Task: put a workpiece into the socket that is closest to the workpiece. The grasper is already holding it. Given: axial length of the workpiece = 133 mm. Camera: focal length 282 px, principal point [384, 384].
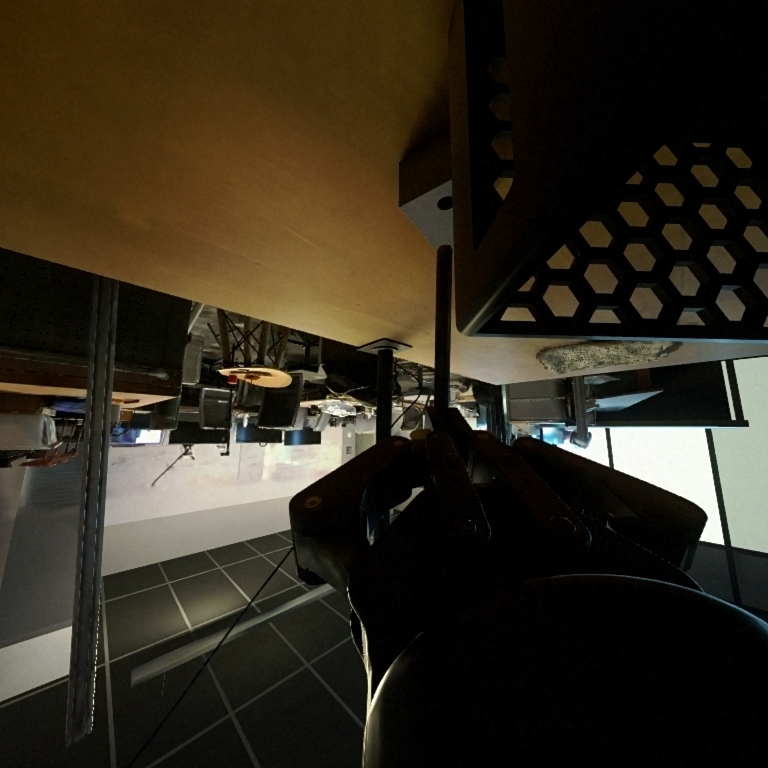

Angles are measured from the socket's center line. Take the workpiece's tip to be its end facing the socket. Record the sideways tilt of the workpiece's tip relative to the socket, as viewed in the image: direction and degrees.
Right, 2.5°
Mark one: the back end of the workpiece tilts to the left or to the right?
left
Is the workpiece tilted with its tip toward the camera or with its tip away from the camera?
It's tilted 11.4° with its tip toward the camera.
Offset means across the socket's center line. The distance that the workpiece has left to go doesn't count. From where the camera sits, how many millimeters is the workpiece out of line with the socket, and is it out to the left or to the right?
2 mm, to the left
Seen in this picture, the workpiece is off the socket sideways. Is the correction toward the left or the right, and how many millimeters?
Toward the right, 2 mm
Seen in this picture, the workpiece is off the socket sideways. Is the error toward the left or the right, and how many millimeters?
Toward the left, 2 mm
